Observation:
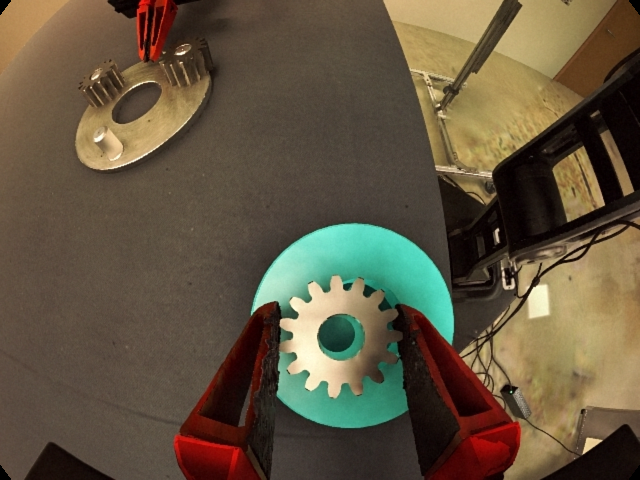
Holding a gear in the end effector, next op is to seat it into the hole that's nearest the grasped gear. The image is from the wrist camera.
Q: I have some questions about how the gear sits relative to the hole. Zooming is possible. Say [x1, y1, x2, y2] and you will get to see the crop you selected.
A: [200, 200, 430, 430]
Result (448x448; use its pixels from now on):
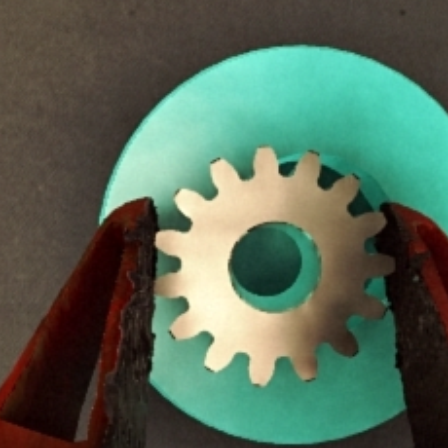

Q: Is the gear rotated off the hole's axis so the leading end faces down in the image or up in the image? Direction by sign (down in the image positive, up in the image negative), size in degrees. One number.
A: +1

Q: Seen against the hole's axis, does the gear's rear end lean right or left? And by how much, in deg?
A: Left, 5°

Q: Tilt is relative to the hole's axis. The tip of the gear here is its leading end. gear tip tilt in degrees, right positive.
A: 5

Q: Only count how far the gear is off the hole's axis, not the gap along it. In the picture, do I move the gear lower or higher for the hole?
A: Move it higher in the picture.
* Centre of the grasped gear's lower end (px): [266, 261]
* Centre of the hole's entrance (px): [312, 247]
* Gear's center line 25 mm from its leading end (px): [275, 267]
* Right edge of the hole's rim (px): [402, 242]
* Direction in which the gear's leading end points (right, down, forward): [0.00, 0.31, 0.95]

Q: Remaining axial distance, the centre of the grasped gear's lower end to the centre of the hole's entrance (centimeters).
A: Unclear from nearly end-on: roughly 0.00 to 0.70 cm. A side view would help.
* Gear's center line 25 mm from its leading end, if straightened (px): [286, 270]
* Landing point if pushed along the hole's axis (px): [263, 260]
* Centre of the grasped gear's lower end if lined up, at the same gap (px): [318, 247]
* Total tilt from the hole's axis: 5°
